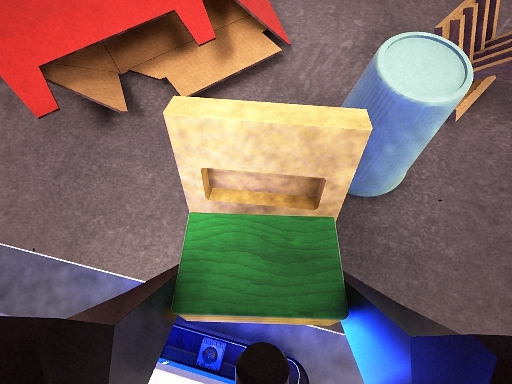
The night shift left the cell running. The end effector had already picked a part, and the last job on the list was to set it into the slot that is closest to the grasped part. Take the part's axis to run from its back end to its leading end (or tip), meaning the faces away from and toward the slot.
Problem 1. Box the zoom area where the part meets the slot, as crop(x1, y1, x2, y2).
crop(120, 114, 390, 384)
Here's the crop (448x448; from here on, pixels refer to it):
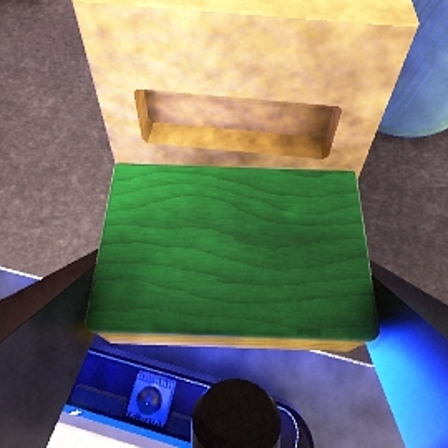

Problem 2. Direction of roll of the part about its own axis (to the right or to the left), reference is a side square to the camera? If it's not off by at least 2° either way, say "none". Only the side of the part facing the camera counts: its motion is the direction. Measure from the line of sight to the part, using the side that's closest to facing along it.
none

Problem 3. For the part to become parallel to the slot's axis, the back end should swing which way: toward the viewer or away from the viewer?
toward

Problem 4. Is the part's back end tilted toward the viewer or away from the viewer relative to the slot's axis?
away

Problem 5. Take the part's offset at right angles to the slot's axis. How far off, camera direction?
4.5 mm too close to the camera.

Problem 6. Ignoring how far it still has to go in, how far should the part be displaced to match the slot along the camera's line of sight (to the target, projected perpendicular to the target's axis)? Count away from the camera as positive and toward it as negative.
+4.5 mm

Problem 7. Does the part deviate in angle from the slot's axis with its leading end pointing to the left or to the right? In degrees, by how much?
left, 5°

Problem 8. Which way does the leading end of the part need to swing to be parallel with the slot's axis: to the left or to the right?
right
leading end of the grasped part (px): [234, 183]
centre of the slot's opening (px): [235, 125]
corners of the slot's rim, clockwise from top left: [132, 88], [343, 106], [327, 159], [142, 142]
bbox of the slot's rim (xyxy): [132, 88, 343, 159]
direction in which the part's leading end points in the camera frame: [0.03, -0.84, 0.54]
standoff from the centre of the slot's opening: 29.6 mm
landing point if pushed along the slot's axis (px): [241, 118]
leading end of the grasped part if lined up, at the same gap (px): [226, 191]
